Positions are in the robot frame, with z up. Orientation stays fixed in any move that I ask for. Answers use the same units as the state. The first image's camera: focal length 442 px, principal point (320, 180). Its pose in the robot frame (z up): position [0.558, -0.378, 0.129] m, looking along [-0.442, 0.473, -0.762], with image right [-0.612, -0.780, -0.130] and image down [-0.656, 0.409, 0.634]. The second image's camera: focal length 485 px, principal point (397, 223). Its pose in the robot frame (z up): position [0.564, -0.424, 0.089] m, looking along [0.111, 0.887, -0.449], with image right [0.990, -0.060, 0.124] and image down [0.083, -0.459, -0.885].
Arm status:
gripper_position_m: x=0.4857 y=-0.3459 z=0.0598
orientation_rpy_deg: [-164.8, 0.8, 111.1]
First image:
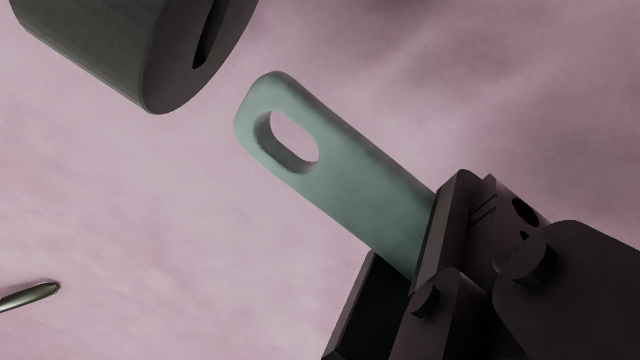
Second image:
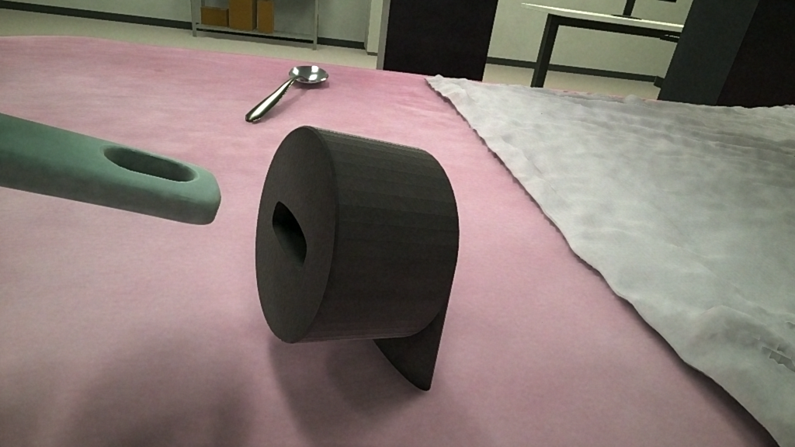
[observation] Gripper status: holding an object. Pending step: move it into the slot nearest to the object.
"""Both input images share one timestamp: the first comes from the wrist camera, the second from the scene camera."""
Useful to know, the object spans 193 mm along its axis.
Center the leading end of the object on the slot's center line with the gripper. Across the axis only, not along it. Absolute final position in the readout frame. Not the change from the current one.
x=0.4892 y=-0.3552 z=0.0572

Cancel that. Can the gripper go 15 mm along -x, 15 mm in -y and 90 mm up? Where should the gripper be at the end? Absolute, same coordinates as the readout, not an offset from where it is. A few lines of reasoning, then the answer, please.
Now at x=0.4857 y=-0.3459 z=0.0598
Move by x=-0.0150 y=-0.0150 z=0.0900
x: 0.4857 - 0.0150 = 0.4707
y: -0.3459 - 0.0150 = -0.3609
z: 0.0598 + 0.0900 = 0.1498
=> x=0.4707 y=-0.3609 z=0.1498

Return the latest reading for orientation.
[-164.8, 0.8, 111.1]
